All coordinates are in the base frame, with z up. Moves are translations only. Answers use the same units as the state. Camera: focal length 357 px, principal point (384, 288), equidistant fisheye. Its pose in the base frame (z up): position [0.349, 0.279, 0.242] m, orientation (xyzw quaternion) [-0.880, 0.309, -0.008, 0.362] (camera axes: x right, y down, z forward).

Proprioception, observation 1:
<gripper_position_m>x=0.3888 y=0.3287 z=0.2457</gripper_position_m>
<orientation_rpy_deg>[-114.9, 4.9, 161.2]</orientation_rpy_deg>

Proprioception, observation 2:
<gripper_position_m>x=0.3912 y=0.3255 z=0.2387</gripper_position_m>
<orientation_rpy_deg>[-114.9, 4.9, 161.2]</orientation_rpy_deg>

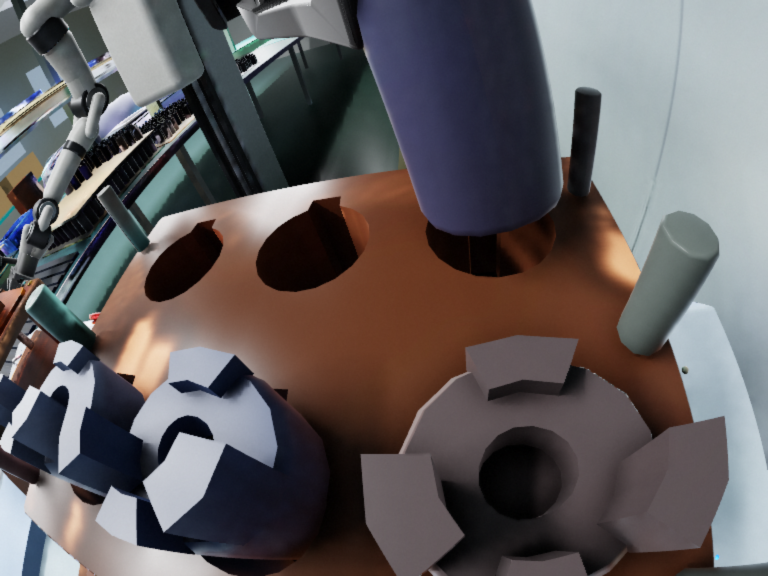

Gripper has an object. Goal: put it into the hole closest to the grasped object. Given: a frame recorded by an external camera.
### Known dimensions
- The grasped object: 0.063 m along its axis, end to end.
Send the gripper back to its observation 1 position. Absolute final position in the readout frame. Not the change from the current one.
x=0.3888 y=0.3287 z=0.2457
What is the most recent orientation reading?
[-114.9, 4.9, 161.2]
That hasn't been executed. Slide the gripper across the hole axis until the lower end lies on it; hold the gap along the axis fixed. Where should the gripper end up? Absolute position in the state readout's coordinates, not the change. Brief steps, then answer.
Now at x=0.3912 y=0.3255 z=0.2387
Move by x=0.0010 y=0.0019 z=0.0000
x: 0.3912 + 0.0010 = 0.3922
y: 0.3255 + 0.0019 = 0.3274
z: 0.2387 + 0.0000 = 0.2387
Answer: x=0.3922 y=0.3274 z=0.2387
